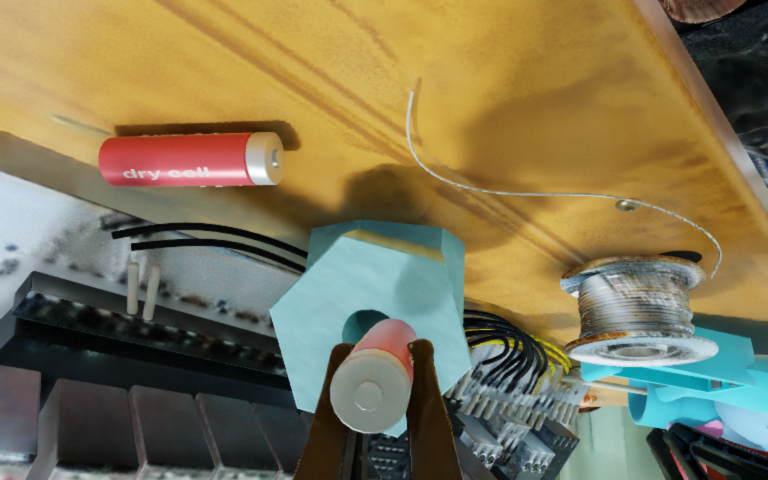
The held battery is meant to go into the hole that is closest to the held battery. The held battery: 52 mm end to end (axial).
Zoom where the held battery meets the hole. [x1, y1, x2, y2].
[310, 270, 500, 460]
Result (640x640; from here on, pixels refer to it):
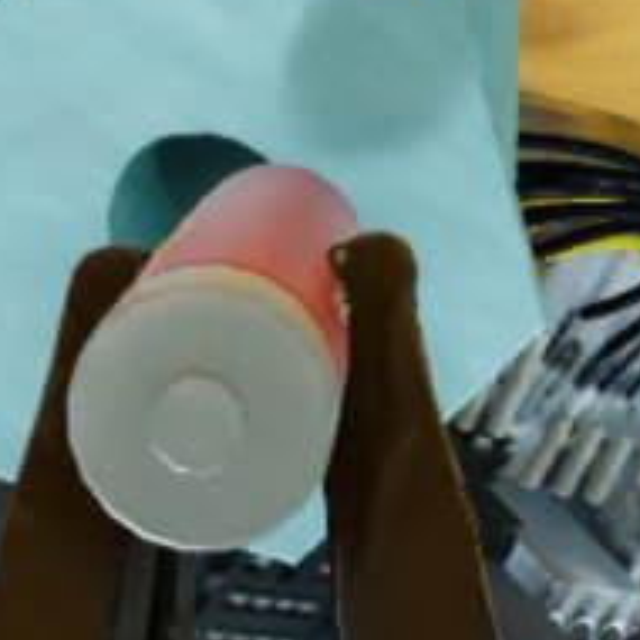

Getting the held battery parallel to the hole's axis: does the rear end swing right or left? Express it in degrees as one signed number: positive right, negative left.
1

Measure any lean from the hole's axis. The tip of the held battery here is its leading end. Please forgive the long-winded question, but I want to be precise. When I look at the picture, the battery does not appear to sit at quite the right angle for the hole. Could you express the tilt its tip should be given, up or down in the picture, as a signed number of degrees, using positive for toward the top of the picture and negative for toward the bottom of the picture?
+5°

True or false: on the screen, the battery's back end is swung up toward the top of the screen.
True

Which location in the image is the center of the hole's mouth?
[201, 226]

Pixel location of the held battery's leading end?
[278, 250]

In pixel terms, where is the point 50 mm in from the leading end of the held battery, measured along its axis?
[199, 416]

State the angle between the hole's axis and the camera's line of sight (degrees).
15°

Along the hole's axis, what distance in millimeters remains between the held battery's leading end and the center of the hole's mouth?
5.5 mm

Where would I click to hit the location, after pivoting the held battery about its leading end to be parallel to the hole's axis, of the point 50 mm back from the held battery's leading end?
[218, 495]

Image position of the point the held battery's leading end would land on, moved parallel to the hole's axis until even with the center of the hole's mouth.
[282, 233]
